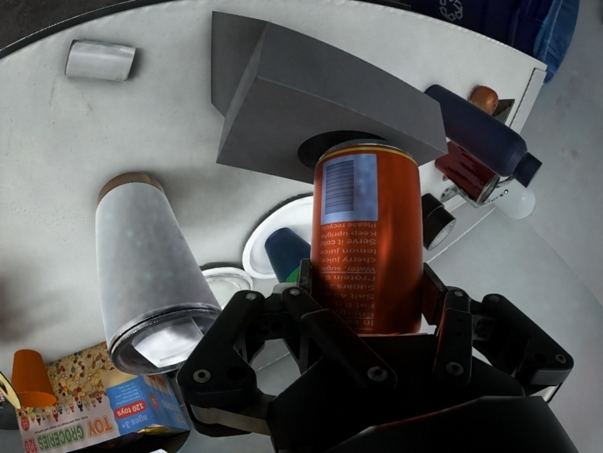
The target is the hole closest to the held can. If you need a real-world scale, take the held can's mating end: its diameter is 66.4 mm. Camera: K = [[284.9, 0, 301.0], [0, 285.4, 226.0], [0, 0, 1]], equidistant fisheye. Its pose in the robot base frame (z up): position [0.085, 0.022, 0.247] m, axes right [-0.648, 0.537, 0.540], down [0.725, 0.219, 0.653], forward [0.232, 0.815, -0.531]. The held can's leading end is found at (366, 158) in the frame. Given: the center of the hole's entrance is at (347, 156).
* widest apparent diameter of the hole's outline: 100 px
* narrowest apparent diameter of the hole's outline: 46 px
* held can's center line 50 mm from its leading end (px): (366, 235)
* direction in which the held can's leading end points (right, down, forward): [0.07, -0.98, 0.21]
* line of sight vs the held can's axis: 64°
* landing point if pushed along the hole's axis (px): (366, 151)
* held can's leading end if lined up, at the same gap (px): (347, 163)
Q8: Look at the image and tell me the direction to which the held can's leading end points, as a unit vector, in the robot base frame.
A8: [-0.70, -0.01, -0.71]
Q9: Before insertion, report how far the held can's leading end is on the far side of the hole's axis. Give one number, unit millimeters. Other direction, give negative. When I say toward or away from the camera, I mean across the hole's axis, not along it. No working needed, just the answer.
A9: -8
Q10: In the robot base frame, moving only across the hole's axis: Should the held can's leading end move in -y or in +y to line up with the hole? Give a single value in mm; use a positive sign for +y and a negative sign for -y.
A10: +2
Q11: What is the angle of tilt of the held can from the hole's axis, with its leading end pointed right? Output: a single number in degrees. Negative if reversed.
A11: 0
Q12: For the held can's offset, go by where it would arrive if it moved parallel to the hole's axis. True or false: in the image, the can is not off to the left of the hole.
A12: True
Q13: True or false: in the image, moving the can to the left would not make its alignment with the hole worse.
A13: True
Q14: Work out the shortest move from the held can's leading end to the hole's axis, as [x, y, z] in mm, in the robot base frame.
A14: [10.7, 2.3, -10.3]
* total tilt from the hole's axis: 1°
